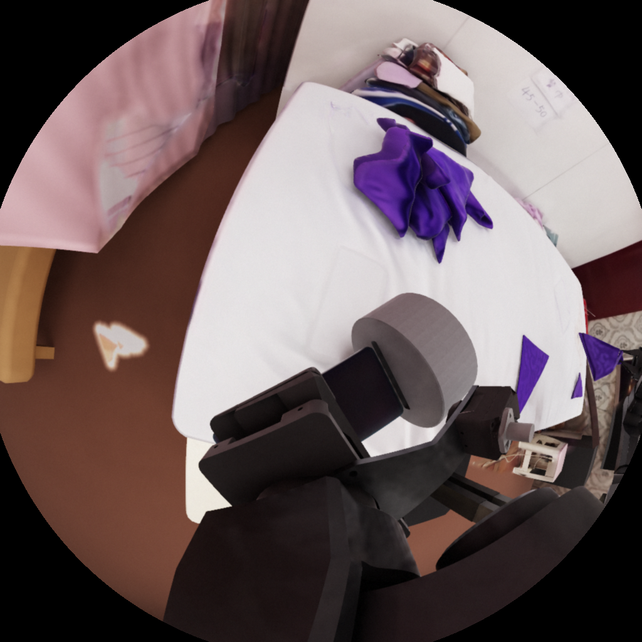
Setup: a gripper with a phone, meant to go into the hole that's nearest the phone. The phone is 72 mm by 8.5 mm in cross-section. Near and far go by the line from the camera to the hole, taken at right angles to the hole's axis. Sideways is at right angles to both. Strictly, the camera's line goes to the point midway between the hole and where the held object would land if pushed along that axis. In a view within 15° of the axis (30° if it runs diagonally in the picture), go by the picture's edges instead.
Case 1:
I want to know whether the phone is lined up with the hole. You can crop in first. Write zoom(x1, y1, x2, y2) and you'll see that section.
zoom(300, 300, 420, 420)
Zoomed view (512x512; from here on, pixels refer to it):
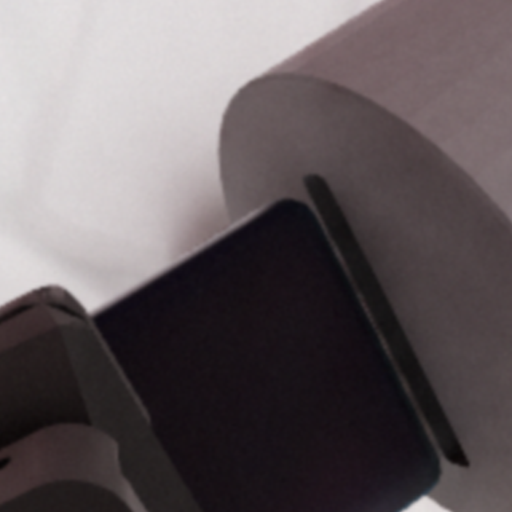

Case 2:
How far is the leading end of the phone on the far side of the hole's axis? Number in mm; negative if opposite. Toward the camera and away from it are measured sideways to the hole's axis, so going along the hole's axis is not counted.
0.0

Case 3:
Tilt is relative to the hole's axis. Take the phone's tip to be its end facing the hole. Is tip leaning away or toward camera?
toward

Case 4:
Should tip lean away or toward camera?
away

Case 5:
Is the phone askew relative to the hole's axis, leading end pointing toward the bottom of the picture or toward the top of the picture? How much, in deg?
Down, 3°

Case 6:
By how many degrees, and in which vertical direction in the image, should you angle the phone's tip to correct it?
3° up

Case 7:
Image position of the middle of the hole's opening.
[390, 328]

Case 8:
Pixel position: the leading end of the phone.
[376, 339]

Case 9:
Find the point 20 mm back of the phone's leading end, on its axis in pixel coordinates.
[295, 394]

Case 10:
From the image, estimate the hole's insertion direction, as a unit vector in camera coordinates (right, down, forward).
[0.83, -0.47, 0.30]

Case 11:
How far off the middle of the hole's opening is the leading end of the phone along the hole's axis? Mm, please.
3.9 mm

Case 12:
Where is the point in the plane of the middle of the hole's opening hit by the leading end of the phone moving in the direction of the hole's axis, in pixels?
[390, 328]

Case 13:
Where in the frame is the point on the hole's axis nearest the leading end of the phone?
[376, 339]
